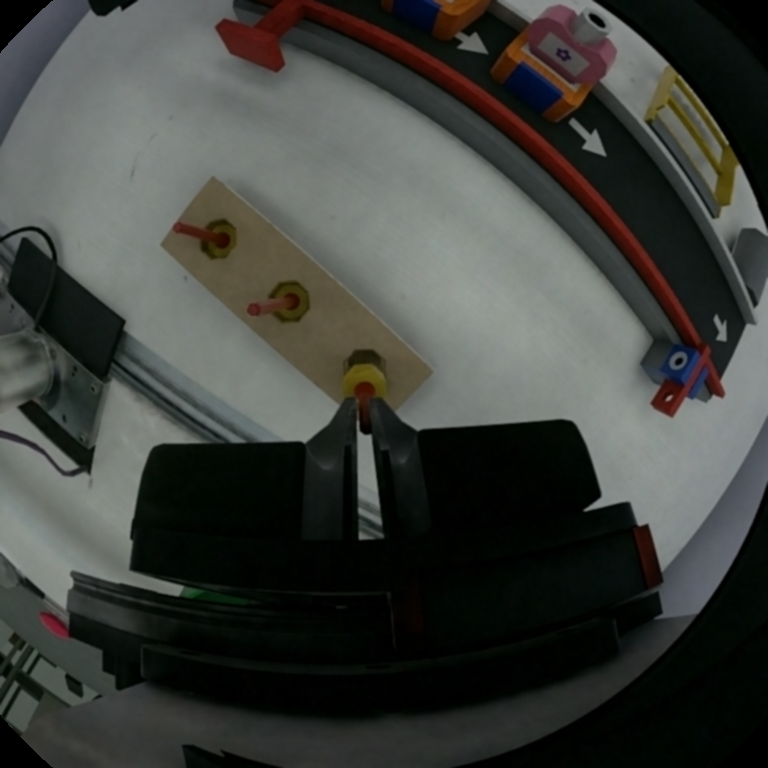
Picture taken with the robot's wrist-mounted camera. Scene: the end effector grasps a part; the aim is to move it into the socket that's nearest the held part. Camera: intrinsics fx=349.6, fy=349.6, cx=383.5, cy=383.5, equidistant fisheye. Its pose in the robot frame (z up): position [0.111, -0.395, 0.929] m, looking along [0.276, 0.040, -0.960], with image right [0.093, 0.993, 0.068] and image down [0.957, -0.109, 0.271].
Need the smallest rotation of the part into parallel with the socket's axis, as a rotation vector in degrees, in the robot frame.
[0, -4, 0]

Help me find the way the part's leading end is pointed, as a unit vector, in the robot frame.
[-0.07, 0.00, -1.00]

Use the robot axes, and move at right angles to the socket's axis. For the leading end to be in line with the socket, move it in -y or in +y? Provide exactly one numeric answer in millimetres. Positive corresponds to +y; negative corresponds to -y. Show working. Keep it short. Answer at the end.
Move right ≈ 0.8 mm, along [0.09, 1.00, 0.00]
Move down in the image ≈ 0.7 mm, along [1.00, -0.09, 0.00]
y: 0.8 × 1.0 + 0.7 × -0.09 = 0.7 mm
So: 0.7

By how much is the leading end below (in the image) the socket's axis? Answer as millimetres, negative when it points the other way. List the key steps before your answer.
Leading end at [363, 373], socket at [364, 369]
Gap along the axis ≈ 12.3 mm
Pushed straight in, it lands at [363, 368]
Its miss has a component of 1.1 px up in the image
Scale that way ≈ 1.59 px/mm
Offset = 1.1 / 1.59 = 0.7 mm
So: -0.7

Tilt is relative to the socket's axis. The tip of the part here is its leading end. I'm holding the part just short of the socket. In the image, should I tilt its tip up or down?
Down
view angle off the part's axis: 18 degrees
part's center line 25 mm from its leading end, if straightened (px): [364, 385]
